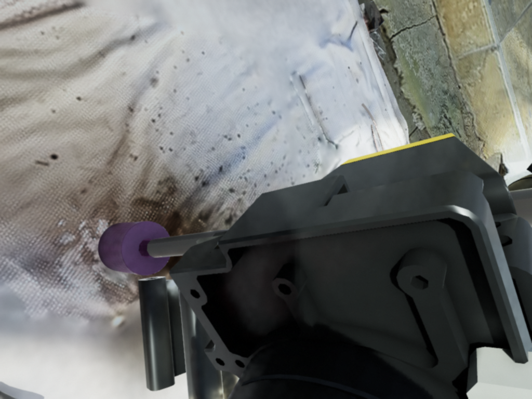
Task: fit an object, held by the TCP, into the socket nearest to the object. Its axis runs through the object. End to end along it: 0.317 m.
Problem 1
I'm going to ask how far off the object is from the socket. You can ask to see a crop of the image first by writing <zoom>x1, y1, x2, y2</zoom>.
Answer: <zoom>110, 180, 210, 280</zoom>
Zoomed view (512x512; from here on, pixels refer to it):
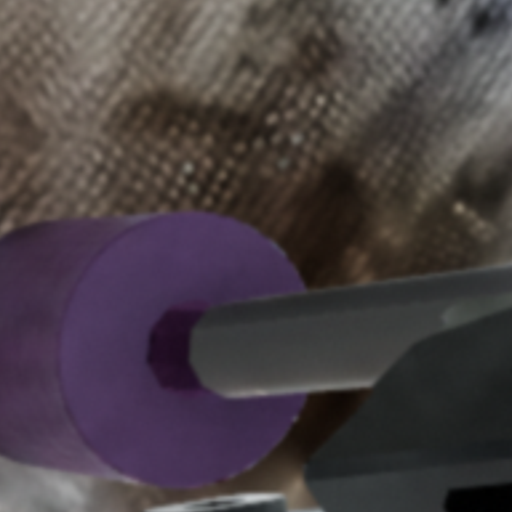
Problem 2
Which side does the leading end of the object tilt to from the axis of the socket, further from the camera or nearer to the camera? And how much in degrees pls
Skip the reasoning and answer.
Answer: 6 deg nearer
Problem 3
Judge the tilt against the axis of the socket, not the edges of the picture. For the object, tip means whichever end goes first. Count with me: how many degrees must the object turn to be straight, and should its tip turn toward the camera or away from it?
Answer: 6 degrees, away from the camera.
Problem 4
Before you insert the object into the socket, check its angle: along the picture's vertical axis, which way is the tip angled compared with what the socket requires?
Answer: Down
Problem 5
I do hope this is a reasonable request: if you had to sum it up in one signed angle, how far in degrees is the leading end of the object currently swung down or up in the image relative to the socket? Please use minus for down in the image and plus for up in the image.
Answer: -4°
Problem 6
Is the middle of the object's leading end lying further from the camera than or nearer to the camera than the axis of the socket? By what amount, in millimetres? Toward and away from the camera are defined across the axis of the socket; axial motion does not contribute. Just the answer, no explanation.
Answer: 2.9 mm nearer
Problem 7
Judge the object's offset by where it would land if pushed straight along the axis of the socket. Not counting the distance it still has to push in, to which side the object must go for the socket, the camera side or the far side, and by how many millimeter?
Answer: To the far side, 2.9 mm.
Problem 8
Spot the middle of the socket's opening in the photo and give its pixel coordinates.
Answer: (193, 349)
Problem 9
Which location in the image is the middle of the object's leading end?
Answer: (223, 349)
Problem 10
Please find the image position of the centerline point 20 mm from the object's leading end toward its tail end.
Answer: (319, 341)
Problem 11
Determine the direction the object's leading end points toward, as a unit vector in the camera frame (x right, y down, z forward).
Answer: [-0.74, 0.13, 0.65]
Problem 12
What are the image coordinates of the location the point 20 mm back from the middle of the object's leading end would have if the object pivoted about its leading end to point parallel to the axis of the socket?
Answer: (302, 353)
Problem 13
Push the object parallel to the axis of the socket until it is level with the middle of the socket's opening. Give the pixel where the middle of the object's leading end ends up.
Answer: (172, 346)
